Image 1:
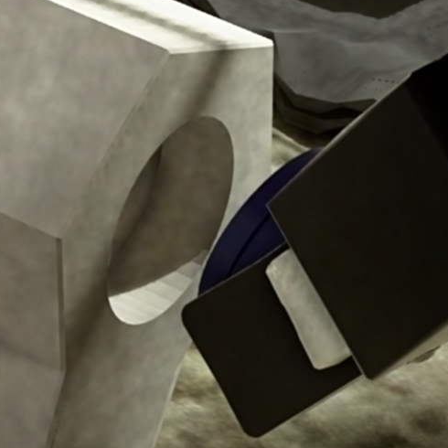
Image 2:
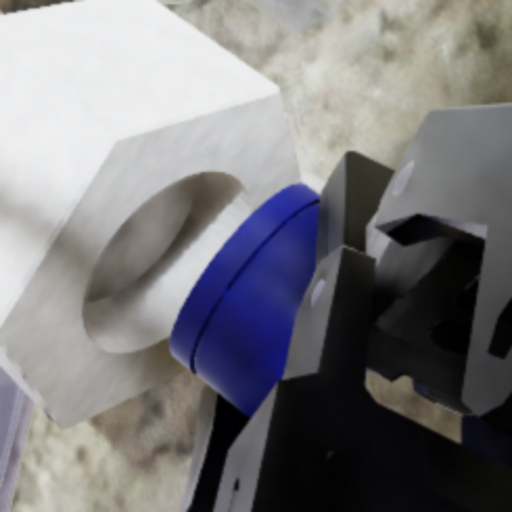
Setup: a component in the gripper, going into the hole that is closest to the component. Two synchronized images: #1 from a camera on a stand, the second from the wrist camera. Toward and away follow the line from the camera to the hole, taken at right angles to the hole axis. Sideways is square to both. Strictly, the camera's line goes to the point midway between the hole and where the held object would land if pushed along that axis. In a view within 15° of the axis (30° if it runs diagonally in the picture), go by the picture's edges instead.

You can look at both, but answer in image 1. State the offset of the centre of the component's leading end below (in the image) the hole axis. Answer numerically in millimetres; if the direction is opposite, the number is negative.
-4
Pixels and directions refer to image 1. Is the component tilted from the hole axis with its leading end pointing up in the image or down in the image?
Up
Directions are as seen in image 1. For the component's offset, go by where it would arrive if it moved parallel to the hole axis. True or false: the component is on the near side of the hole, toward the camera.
False
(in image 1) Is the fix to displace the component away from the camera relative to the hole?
No
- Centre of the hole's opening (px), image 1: (171, 220)
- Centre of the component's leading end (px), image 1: (270, 233)
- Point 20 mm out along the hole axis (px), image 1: (283, 270)
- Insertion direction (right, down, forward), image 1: [-0.82, -0.35, 0.45]
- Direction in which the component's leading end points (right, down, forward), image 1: [-0.72, -0.56, 0.41]
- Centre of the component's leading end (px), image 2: (242, 271)
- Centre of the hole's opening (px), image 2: (170, 263)
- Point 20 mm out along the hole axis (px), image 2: (257, 340)
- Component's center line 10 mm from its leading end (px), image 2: (294, 312)
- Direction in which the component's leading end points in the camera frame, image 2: [-0.77, -0.56, 0.30]
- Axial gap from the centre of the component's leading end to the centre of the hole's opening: 13 mm
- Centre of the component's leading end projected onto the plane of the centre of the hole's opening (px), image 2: (185, 223)
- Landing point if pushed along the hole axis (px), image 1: (199, 201)
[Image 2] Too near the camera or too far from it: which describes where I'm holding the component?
Too near the camera.
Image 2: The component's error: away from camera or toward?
Toward the camera.
